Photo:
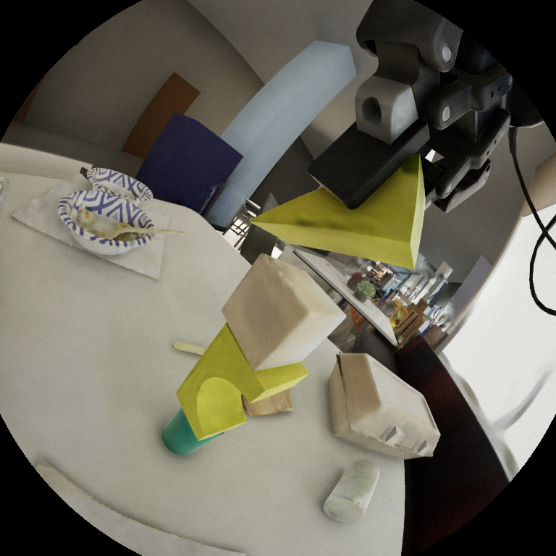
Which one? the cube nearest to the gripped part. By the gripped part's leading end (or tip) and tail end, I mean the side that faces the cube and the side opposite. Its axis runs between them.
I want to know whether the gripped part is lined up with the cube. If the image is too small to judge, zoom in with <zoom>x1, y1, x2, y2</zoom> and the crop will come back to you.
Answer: <zoom>180, 110, 470, 400</zoom>
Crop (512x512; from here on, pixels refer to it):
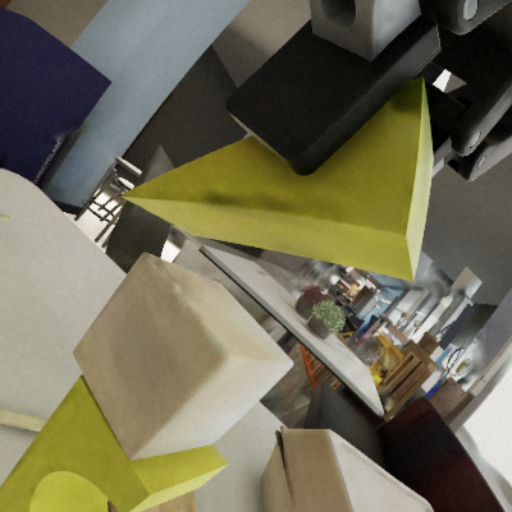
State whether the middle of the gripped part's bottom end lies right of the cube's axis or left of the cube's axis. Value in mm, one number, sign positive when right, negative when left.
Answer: -3.5
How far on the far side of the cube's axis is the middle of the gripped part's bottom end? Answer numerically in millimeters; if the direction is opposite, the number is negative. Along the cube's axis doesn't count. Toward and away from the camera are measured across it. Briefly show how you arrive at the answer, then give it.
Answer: Leading end at (265, 234), cube at (224, 310)
Gap along the axis ≈ 16.6 mm
Pushed straight on, it lands at (216, 294)
Its miss has a component of 6.5 px farther from the camera
Scale that way ≈ 1.11 px/mm
Offset = 6.5 / 1.11 = 5.9 mm
So: 5.9
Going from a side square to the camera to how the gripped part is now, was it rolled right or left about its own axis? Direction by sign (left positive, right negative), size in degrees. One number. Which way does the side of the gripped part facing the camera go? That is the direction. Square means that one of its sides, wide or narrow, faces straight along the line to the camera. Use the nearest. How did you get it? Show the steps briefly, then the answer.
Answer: Across its leading end, its midline runs from (161, 218) to (410, 263)
Square to the camera, that would run from (131, 197) to (397, 278)
So it's rolled about 29° left
So: 29
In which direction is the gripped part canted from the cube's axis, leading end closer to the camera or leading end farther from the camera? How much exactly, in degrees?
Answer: 15° closer
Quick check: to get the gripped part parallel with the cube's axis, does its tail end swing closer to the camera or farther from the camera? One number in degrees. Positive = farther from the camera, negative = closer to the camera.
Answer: -15
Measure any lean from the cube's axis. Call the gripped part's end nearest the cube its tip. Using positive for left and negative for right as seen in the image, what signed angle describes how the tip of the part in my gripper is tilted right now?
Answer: -22°
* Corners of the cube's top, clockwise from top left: (141, 248), (220, 281), (297, 364), (231, 357)
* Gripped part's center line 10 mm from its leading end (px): (277, 190)
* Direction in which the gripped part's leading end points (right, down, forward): [-0.31, 0.95, 0.00]
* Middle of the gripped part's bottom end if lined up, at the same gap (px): (278, 245)
